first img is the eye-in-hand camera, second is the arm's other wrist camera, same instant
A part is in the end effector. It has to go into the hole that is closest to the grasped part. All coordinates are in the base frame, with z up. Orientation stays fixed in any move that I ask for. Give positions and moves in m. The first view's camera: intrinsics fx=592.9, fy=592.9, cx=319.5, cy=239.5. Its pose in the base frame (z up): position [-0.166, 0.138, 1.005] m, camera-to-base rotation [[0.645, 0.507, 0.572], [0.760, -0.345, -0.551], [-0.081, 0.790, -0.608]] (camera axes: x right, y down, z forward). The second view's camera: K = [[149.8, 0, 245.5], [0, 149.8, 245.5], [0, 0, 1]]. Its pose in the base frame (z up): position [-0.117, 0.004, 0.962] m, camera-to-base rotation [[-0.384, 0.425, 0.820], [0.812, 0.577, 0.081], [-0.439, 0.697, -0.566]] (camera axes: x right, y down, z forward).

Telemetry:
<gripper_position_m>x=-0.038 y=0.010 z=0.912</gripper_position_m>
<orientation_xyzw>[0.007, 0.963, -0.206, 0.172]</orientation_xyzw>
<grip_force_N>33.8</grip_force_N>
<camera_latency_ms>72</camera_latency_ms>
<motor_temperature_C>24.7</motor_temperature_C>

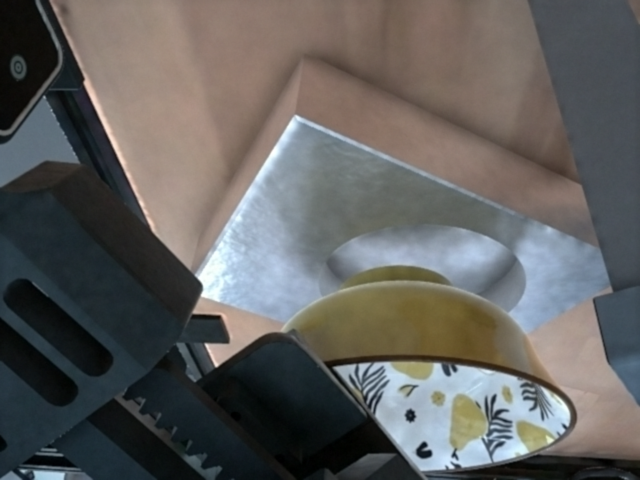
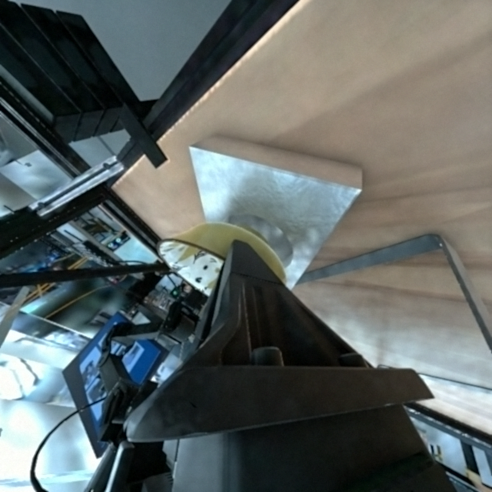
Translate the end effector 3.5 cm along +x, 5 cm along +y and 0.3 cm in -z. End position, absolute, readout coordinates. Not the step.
x=-0.003 y=0.060 z=0.909
